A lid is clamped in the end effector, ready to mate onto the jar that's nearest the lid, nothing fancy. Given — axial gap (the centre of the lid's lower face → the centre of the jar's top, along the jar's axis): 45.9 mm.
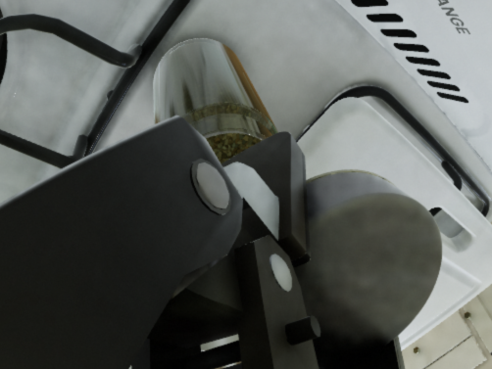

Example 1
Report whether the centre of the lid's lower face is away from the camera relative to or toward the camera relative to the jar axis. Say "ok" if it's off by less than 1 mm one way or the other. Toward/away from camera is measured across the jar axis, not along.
Toward

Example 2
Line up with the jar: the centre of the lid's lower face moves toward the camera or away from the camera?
Away

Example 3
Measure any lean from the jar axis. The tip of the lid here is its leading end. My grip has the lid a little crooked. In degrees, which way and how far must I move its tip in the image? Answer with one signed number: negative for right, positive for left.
-8°

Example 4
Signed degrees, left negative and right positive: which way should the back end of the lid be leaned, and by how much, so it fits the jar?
-8°

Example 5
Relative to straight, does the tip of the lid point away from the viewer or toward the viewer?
away

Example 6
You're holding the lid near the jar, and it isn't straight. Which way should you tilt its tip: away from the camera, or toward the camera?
toward

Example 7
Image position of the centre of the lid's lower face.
(332, 261)

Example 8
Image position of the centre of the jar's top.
(226, 183)

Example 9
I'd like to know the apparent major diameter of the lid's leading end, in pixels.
192 px

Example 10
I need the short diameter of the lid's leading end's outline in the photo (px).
144 px

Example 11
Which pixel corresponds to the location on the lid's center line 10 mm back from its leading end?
(352, 284)

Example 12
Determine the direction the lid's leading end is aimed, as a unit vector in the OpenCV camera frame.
[-0.40, -0.46, 0.79]

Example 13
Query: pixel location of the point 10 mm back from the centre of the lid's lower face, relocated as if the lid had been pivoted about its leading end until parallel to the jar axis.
(349, 294)

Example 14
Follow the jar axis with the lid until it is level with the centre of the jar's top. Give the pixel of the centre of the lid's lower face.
(278, 151)

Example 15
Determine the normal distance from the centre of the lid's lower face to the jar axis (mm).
19.5 mm
